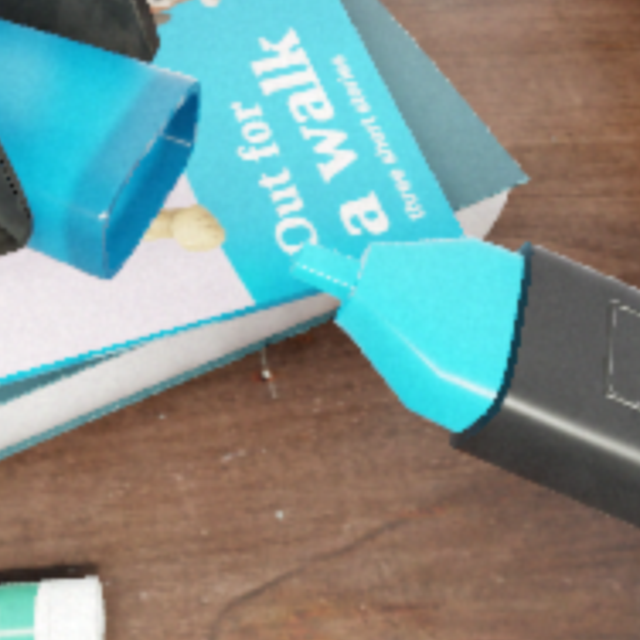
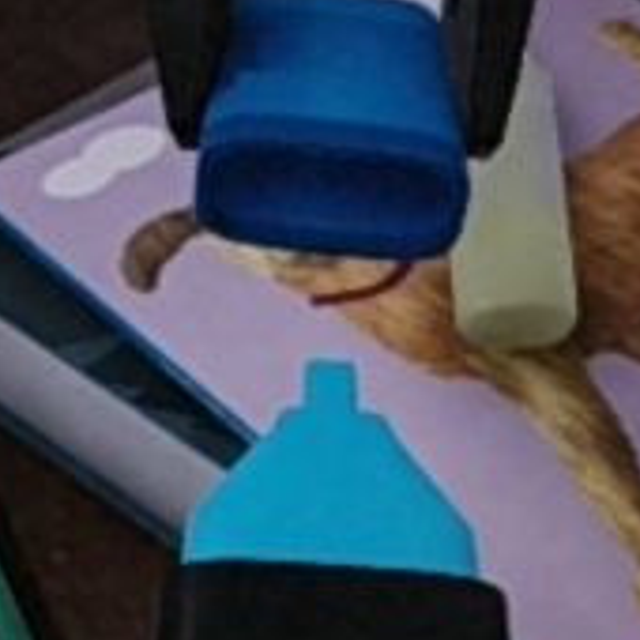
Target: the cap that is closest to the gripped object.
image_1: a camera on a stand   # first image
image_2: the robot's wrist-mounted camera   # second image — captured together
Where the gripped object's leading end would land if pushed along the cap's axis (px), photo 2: (330, 237)
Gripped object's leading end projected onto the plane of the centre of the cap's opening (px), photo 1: (156, 203)
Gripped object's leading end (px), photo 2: (329, 361)
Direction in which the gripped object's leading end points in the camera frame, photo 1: [-0.91, -0.41, 0.03]
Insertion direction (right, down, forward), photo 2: [-0.02, -0.65, 0.76]
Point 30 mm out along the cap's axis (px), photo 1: (402, 271)
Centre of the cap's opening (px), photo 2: (331, 202)

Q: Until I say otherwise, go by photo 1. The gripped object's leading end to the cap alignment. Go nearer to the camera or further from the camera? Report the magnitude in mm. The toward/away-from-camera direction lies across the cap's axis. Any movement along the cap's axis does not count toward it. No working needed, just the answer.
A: 3.6 mm nearer

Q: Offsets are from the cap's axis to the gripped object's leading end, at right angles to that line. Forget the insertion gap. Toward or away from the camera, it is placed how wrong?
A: Too far away from the camera
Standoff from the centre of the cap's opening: 17.6 mm

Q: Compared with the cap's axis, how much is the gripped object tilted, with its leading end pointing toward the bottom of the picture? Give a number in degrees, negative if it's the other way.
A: -3

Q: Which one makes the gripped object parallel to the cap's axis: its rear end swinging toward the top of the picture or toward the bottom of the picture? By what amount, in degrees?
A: 3° up

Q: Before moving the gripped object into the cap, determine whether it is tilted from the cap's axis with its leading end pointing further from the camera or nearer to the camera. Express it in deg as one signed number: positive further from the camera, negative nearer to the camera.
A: -5

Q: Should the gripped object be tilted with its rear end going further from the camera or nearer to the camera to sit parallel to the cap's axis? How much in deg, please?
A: 5° nearer
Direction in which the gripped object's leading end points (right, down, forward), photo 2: [-0.03, -0.72, 0.69]
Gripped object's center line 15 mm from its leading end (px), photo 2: (330, 499)
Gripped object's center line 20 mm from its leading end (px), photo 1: (447, 322)
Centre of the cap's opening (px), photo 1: (155, 179)
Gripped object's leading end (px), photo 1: (291, 254)

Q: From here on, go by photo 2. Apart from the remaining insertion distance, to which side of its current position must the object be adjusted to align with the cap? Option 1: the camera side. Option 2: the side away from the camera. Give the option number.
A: 1

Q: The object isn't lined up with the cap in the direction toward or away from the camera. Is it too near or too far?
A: Too far
